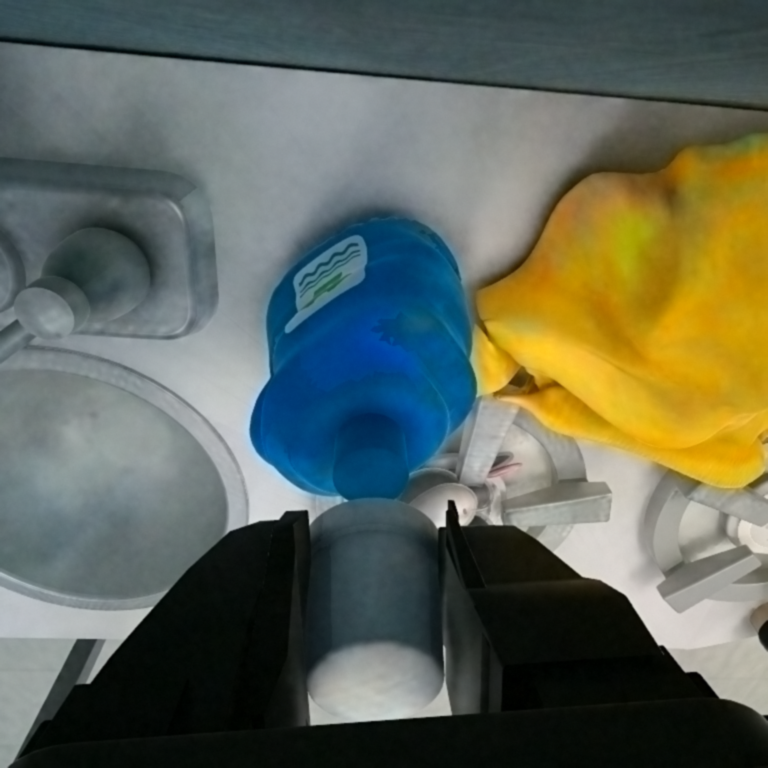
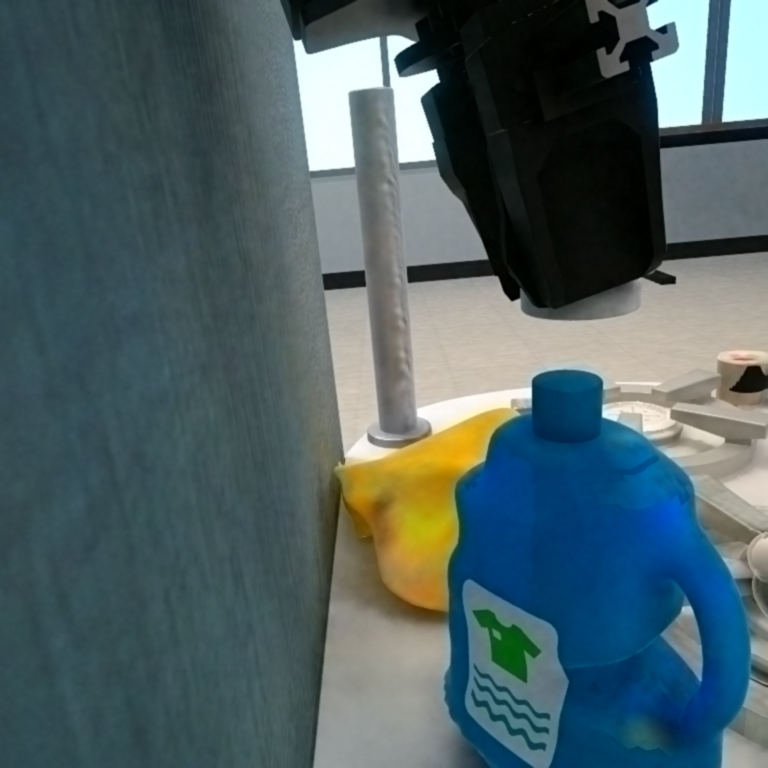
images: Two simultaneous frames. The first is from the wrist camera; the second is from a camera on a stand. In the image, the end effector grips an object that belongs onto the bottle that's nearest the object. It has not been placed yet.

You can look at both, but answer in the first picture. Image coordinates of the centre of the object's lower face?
[371, 550]
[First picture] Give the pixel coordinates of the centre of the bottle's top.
[370, 478]
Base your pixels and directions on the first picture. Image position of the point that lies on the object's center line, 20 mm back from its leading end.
[374, 658]
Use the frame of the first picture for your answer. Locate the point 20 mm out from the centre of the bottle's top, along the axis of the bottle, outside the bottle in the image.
[372, 557]
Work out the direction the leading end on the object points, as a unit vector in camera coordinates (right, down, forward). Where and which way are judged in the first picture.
[-0.04, -0.48, 0.88]
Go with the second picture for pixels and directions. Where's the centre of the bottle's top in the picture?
[566, 379]
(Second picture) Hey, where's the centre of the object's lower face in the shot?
[579, 307]
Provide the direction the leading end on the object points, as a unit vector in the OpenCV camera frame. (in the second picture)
[0.10, 0.95, 0.31]
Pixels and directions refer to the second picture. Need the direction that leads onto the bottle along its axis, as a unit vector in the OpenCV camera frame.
[0.09, 0.95, 0.31]
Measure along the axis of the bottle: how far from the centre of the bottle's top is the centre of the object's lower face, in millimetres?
16.1 mm
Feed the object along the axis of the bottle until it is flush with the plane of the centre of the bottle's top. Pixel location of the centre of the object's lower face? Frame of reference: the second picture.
[578, 378]
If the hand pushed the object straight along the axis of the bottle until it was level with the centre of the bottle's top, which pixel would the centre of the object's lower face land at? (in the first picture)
[370, 489]
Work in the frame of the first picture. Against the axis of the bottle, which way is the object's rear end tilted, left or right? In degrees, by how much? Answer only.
0°
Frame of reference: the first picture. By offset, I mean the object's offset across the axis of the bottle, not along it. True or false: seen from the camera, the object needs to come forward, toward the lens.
True
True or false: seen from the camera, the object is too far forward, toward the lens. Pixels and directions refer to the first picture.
False
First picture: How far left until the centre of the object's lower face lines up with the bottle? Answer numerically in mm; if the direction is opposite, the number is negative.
-0.2
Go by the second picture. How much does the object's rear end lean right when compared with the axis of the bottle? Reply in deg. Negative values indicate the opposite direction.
-1
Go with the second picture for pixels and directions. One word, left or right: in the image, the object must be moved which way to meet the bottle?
left
